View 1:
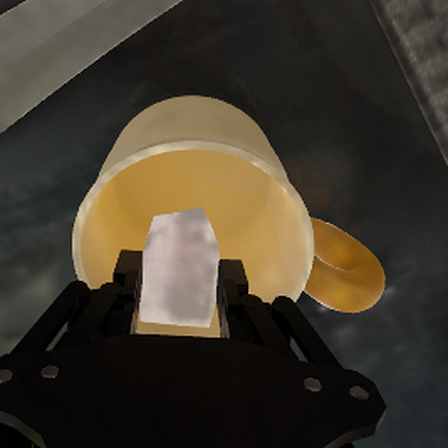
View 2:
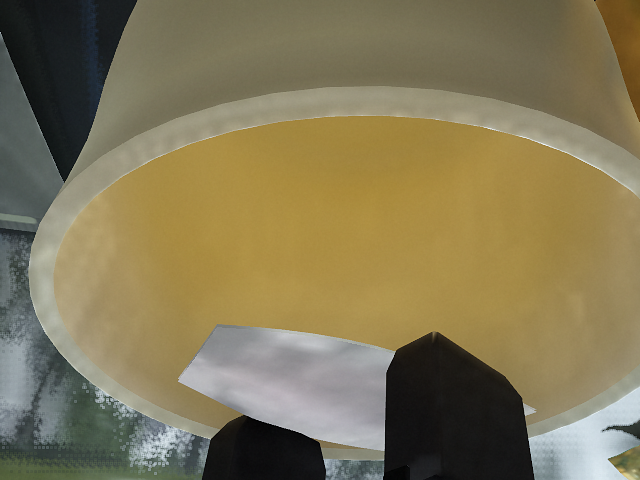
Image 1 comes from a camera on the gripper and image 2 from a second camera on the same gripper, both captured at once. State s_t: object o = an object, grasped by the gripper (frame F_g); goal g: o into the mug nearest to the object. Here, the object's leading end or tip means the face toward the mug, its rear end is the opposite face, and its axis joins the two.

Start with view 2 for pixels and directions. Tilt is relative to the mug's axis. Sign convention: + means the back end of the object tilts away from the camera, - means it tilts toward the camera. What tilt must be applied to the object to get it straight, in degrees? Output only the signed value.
-6
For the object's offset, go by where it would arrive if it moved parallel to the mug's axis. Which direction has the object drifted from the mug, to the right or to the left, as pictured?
It has drifted to the left.
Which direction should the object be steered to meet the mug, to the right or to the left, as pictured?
It should be steered to the right.
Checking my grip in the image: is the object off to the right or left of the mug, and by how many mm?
Left, 3.6 mm
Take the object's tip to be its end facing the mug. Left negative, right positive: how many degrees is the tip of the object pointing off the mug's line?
-6°
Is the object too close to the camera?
No.
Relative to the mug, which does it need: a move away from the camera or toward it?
toward
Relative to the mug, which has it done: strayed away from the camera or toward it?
away
